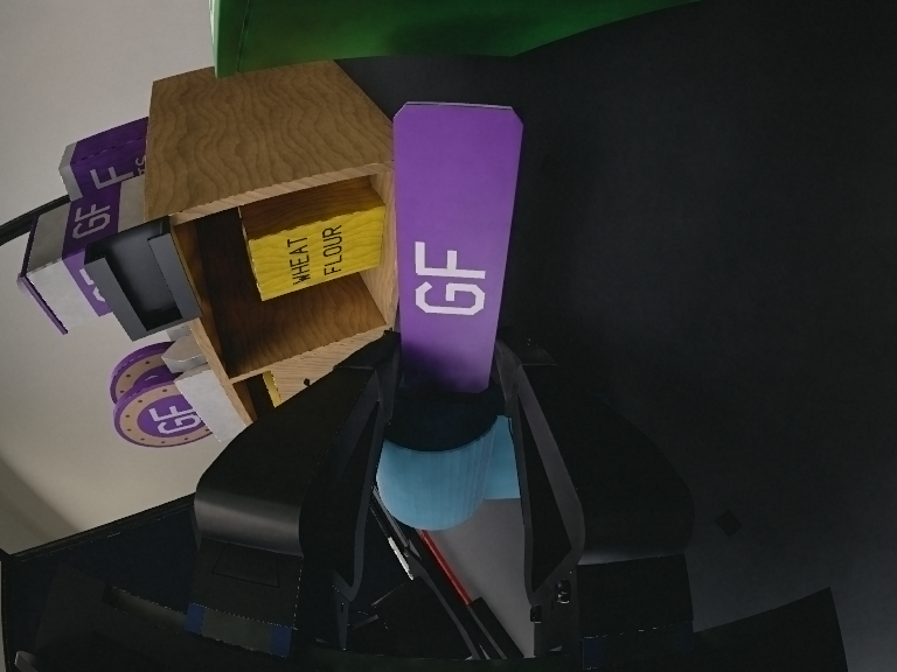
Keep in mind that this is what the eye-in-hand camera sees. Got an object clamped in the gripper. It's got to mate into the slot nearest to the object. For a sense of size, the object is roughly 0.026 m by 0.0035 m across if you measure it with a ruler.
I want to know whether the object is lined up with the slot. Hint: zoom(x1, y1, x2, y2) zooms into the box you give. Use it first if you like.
zoom(230, 90, 610, 470)
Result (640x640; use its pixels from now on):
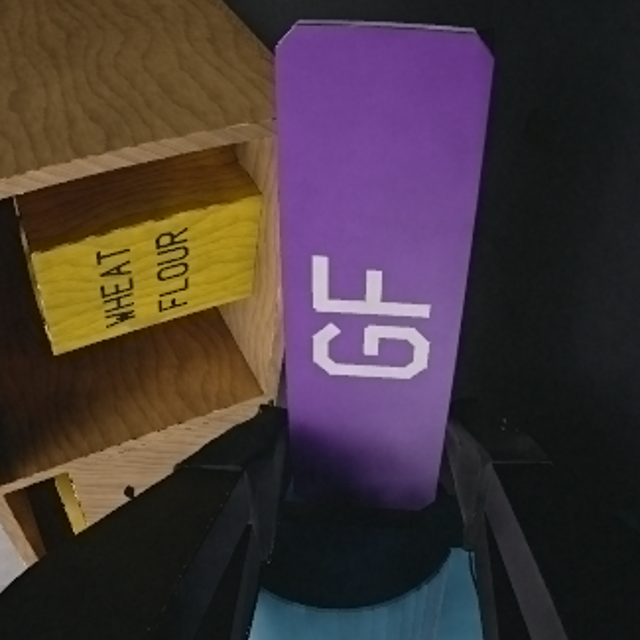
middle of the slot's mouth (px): (339, 514)
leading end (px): (363, 501)
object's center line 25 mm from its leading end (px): (368, 400)
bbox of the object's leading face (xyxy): [299, 490, 427, 511]
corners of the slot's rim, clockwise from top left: (268, 501), (412, 509), (412, 527), (264, 519)
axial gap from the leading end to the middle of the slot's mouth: 1.2 mm
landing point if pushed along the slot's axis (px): (363, 505)
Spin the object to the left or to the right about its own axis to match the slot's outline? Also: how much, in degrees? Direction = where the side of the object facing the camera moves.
0 degrees
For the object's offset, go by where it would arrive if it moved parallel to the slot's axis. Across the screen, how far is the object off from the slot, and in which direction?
4.5 mm to the right
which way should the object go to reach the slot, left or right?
left
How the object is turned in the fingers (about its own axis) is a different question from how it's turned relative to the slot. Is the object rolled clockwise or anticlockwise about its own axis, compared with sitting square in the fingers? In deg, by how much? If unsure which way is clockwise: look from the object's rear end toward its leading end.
1 degree clockwise
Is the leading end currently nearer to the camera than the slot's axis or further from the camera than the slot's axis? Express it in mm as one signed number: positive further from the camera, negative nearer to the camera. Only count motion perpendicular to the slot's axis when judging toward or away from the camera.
2.5
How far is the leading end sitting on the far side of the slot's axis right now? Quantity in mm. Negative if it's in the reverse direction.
2.5
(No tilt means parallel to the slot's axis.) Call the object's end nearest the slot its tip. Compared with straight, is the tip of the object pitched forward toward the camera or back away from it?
The tip is pitched back away from the camera.
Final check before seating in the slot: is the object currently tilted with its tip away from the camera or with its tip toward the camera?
It is tilted with its tip 3° away from the camera.
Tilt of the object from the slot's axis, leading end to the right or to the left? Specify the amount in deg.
1 degree left
